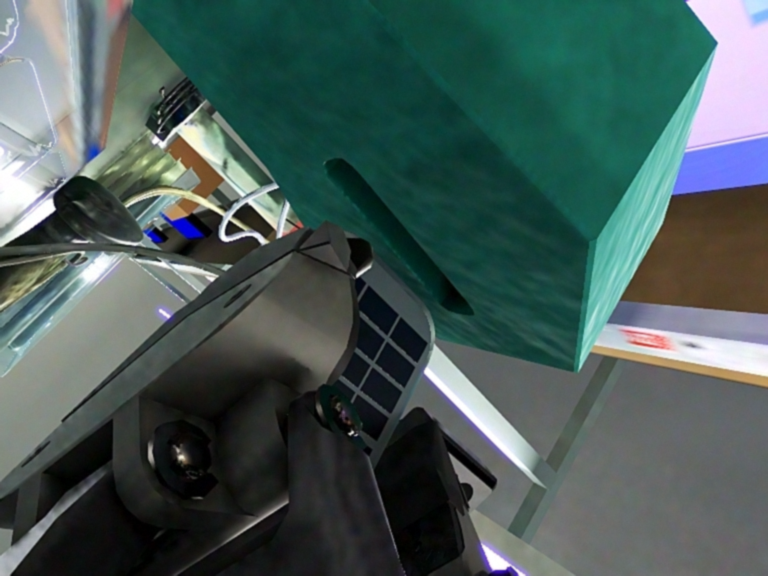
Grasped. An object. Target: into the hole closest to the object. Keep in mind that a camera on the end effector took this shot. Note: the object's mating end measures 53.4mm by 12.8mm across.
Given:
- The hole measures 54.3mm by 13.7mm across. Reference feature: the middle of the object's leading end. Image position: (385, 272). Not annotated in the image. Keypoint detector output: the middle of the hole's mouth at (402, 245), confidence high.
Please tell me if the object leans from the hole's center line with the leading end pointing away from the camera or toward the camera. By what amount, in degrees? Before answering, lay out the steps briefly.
If it were straight, the object would be seen about 70° from end-on
It's seen about 66° from end-on
Its rear end leans 70 - 66 = 4° toward the camera, so its leading end points away from the camera
Answer: away, 4°
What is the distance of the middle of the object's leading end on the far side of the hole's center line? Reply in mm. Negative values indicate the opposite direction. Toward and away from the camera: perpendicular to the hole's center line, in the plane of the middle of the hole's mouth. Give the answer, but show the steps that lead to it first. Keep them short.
Leading end at (385, 272), hole at (402, 245)
Gap along the axis ≈ 1.6 mm
Pushed straight in, it lands at (389, 268)
Its miss has a component of 26.3 px away from the camera
Scale that way ≈ 1.4 px/mm
Offset = 26.3 / 1.4 = 18.8 mm
Answer: 18.8
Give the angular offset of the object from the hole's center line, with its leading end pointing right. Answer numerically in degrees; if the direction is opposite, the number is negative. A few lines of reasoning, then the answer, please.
Leading end at (385, 272)
50 mm back along its center line: (289, 433)
If it were straight, that would be at (270, 420)
The difference has a component of 22.7 px right
At about 4.04 px/mm, that's 22.7 / 4.04 = 5.6 mm
Its rear end leans asin(5.6 / 50) = 6° that way, so its leading end points left
Answer: -6
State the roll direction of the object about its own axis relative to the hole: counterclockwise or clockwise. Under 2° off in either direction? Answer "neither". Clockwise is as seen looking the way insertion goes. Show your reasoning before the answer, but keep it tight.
Across its leading end, its midline runs from (341, 226) to (424, 312)
Matched to the hole, that would run from (337, 226) to (427, 312)
So it's rolled about 5° clockwise
Answer: clockwise
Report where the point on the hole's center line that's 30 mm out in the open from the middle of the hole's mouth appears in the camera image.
(327, 340)
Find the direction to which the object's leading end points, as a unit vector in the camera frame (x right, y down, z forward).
[0.47, -0.80, 0.37]
